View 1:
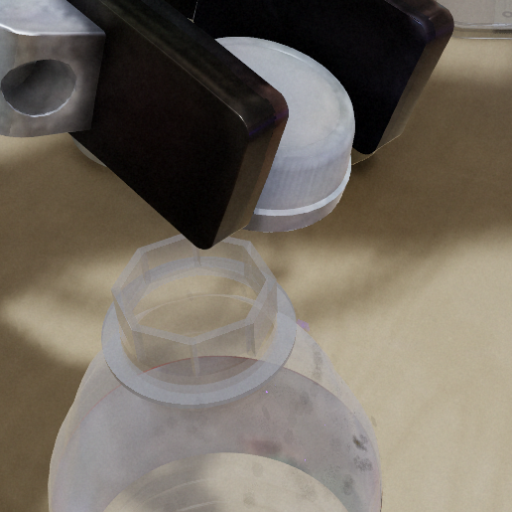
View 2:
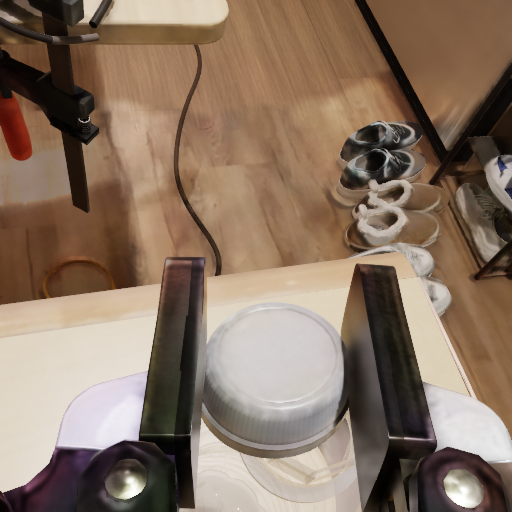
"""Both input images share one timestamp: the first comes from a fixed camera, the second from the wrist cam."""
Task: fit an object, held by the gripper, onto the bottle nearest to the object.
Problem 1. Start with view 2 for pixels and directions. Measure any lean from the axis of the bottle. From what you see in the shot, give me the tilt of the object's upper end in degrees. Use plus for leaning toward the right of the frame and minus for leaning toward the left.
-8°
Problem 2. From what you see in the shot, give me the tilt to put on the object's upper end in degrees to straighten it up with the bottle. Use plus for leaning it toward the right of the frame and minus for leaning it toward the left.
8°
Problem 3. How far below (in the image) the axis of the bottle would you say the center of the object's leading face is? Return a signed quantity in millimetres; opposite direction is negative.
0
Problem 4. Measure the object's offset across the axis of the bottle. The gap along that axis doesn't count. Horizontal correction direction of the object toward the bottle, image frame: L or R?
R
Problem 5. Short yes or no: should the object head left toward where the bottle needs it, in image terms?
No
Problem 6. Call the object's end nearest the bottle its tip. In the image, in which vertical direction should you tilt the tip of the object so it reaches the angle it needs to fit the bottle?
Up
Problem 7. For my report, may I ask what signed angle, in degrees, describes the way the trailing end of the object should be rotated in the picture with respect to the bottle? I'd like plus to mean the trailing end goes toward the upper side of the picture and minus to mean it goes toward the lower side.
-14°
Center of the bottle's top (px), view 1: [193, 283]
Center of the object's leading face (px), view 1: [246, 157]
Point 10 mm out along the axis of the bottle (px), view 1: [187, 232]
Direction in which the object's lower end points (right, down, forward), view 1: [-0.18, 0.59, 0.79]
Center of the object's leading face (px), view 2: [273, 388]
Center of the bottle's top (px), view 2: [315, 417]
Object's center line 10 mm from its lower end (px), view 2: [276, 356]
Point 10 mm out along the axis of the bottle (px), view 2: [328, 403]
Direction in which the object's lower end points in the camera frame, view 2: [-0.05, 0.72, 0.69]
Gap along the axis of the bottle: 15 mm
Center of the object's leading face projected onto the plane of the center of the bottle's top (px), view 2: [257, 412]
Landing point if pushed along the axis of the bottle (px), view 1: [250, 239]
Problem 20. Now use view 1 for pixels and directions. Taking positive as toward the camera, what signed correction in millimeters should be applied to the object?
+9 mm
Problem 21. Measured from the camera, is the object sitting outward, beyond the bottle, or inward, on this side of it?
Outward
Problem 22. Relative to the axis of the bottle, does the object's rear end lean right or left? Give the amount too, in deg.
Right, 16 degrees
